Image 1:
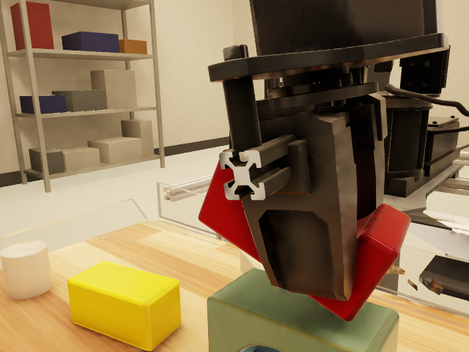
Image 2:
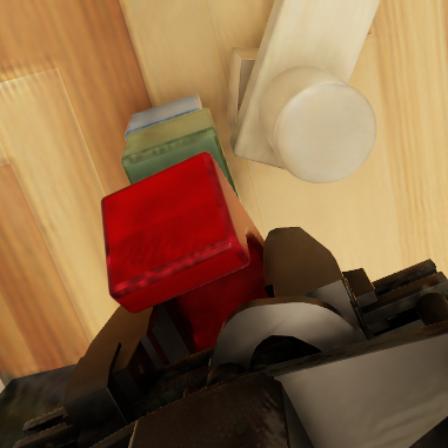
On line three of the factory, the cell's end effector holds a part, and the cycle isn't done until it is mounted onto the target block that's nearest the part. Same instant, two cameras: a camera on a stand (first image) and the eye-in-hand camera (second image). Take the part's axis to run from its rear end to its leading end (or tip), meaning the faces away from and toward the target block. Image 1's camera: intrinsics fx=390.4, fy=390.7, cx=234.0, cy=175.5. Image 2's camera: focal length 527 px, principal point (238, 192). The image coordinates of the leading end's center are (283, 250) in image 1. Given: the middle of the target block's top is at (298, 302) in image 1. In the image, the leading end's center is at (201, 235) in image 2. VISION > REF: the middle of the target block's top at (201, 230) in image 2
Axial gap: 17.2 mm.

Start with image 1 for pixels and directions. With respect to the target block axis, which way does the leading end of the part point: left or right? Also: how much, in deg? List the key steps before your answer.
Leading end at (283, 250)
10 mm back along its center line: (295, 228)
If it were straight, that would be at (283, 224)
The difference has a component of 11.1 px right
At about 2.92 px/mm, that's 11.1 / 2.92 = 3.8 mm
Its rear end leans asin(3.8 / 10) = 22° that way, so its leading end points left
Answer: left, 22°
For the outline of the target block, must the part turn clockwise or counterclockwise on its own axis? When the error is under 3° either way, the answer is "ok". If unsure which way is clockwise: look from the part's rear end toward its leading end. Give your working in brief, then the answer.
Across its leading end, its midline runs from (217, 207) to (360, 301)
Matched to the target block, that would run from (223, 204) to (357, 306)
So it's rolled about 7° counterclockwise
Answer: clockwise
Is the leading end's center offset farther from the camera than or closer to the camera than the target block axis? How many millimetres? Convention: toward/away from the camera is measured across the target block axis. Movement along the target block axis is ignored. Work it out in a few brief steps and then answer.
Image 1: leading end at (283, 250), target block at (298, 302)
Image 2: leading end at (201, 235), target block at (201, 230)
Let g be the gap along the axis, d the offset away from image 1's camera, and s the offset to the right in image 1
s ≈ -5.2 mm
In image 1 it looks 17.2 mm out along the axis: 0.86 g + 0.51 d + 0.01 s = 17.2
In image 2 it looks 1.3 mm out along the axis: 0.44 g - 0.61 d + 0.66 s = 1.3
Solving: g = 17.3 mm, d = 4.7 mm
Answer: farther, 4.7 mm
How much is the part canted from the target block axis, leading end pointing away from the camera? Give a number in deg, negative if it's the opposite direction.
13
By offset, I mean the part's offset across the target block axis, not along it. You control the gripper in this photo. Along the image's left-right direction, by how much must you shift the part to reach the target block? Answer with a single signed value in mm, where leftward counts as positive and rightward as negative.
-5.2 mm
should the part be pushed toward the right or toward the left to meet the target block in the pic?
toward the right
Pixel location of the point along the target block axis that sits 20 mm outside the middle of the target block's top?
(299, 249)
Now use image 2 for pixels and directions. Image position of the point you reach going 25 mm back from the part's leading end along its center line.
(220, 311)
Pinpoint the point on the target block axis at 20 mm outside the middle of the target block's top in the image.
(204, 261)
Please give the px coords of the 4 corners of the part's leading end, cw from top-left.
(97, 196), (207, 145), (280, 264), (197, 300)
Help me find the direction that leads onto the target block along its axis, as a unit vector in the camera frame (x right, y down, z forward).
[-0.11, -0.38, 0.92]
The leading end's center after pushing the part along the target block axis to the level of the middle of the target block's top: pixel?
(198, 210)
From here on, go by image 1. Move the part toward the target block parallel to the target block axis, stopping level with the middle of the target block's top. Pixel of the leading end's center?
(283, 294)
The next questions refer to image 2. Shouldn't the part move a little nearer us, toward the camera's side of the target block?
No
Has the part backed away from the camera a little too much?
No
